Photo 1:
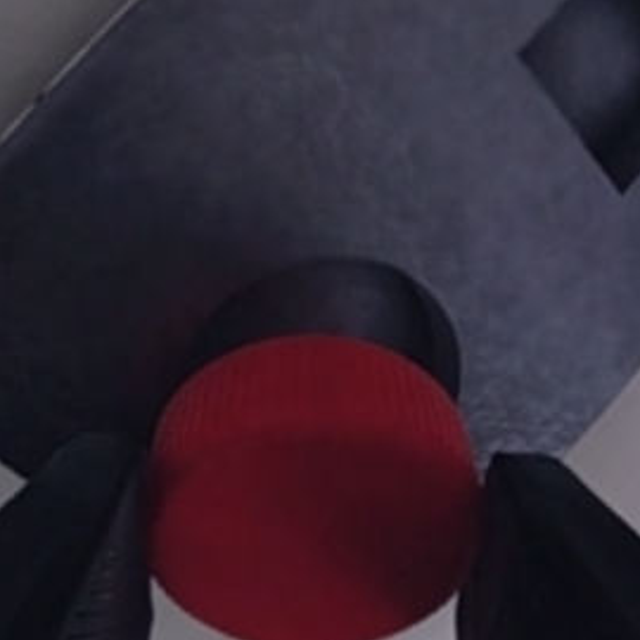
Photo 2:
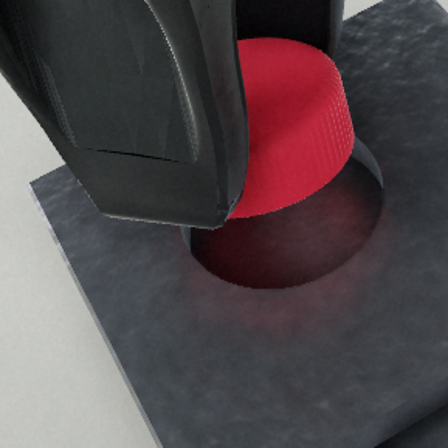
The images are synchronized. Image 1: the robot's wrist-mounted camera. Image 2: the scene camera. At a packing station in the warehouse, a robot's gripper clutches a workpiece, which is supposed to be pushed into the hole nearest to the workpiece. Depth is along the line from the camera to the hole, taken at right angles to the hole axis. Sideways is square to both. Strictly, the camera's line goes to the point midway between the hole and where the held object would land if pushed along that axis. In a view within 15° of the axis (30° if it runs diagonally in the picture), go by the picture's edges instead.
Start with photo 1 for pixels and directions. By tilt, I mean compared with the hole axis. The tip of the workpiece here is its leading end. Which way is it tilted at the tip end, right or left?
right
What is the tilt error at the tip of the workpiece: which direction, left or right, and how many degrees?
Right, 17°
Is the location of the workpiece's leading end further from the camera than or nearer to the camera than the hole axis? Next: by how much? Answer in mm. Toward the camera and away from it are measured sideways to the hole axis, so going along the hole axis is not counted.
2.0 mm further
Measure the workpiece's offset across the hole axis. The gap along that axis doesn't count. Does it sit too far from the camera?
Yes.
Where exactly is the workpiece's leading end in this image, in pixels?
[310, 470]
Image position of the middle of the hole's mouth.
[324, 401]
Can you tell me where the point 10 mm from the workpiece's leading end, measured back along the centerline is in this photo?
[312, 542]
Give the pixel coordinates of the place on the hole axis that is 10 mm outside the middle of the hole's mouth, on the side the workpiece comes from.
[358, 448]
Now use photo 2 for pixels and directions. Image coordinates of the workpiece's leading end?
[253, 153]
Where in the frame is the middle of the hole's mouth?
[280, 199]
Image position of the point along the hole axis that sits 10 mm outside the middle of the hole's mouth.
[267, 159]
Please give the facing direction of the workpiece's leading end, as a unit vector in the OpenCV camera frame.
[0.18, 0.82, 0.54]
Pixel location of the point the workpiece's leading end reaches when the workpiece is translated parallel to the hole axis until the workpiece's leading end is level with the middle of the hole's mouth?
[262, 177]
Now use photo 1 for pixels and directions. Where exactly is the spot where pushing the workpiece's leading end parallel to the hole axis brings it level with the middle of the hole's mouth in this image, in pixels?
[293, 439]
